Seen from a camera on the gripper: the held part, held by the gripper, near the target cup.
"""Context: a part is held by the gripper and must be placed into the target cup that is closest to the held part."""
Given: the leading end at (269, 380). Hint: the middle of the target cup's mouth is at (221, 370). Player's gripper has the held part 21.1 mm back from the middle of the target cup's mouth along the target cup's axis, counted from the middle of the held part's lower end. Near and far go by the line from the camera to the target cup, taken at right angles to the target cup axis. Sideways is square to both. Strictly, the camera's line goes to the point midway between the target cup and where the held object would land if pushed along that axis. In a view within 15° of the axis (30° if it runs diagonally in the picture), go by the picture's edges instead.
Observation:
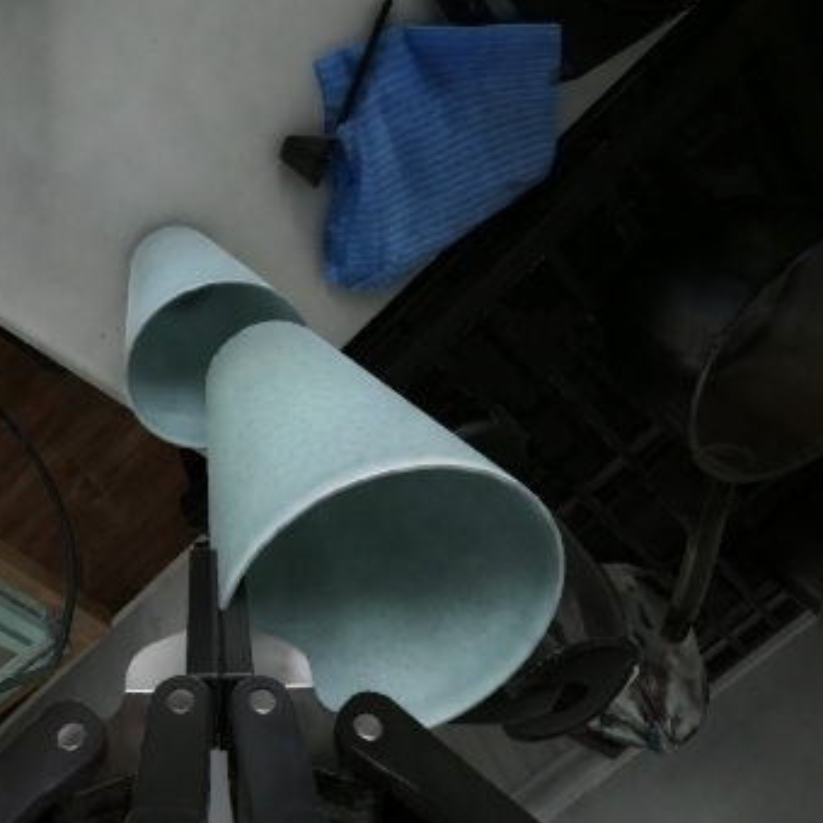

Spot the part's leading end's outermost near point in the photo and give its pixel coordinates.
(243, 327)

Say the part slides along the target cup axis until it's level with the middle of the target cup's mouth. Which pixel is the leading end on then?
(255, 356)

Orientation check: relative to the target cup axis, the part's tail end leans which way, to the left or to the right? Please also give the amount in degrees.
1.4° left

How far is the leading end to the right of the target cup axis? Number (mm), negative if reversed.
16.9

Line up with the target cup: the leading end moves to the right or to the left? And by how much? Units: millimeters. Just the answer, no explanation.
16.9 mm left

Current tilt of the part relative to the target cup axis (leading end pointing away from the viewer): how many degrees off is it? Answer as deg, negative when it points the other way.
6.3

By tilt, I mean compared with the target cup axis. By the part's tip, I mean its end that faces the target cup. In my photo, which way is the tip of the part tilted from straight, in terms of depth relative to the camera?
Away from the camera
